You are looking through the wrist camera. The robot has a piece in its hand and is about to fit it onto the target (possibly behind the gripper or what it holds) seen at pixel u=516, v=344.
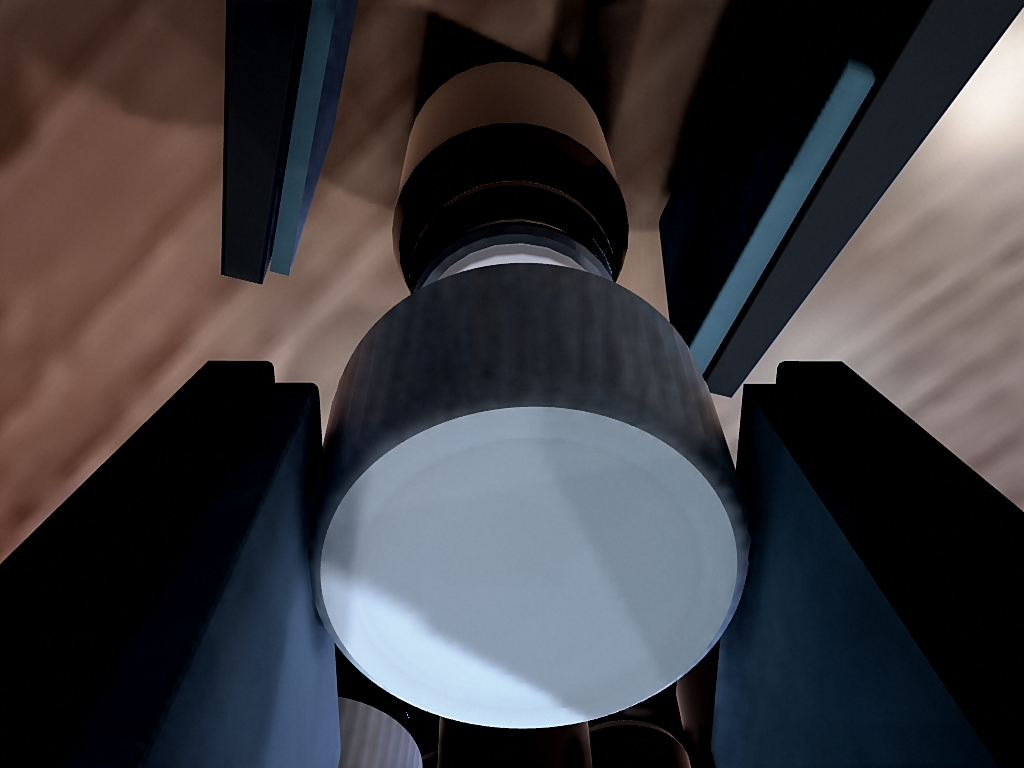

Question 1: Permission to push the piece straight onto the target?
Yes. It's lined up and straight, so guide it straight on.
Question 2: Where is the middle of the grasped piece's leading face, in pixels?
[521, 435]
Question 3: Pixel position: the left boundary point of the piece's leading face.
[332, 445]
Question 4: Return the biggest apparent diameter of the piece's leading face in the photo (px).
379
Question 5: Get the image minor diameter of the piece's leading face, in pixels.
318
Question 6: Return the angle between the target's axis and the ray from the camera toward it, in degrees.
29
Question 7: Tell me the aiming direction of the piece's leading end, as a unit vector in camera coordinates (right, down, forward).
[-0.02, -0.50, 0.86]
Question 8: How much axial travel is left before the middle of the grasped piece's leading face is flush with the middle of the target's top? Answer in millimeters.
16.5 mm
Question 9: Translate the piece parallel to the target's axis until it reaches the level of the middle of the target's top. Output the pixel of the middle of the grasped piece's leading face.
[515, 327]
